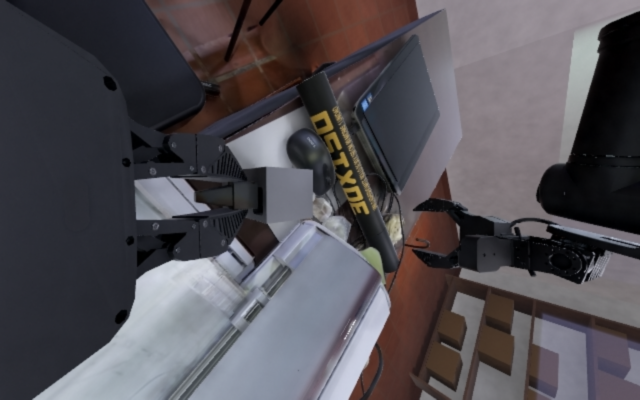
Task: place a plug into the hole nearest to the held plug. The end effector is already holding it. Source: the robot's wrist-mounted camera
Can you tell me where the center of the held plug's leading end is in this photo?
(253, 194)

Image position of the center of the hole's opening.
(257, 201)

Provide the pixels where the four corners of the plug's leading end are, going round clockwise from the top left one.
(250, 181), (257, 182), (257, 208), (250, 206)

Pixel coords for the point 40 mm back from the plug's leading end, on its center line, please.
(207, 196)

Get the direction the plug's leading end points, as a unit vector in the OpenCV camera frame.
[0.78, -0.05, 0.63]

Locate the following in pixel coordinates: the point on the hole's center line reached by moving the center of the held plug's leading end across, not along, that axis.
(255, 201)

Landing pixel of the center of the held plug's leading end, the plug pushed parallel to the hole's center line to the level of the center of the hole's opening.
(255, 194)

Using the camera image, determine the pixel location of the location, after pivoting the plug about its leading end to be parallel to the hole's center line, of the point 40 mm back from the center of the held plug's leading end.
(207, 196)

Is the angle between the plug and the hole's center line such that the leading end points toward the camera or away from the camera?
toward

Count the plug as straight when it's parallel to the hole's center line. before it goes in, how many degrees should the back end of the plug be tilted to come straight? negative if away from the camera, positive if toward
+4°

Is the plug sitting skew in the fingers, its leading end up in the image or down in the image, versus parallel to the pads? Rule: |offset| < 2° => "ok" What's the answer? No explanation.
ok

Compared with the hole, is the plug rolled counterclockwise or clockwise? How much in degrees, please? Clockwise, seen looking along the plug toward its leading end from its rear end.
clockwise, 2°

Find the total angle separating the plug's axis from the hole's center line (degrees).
4°
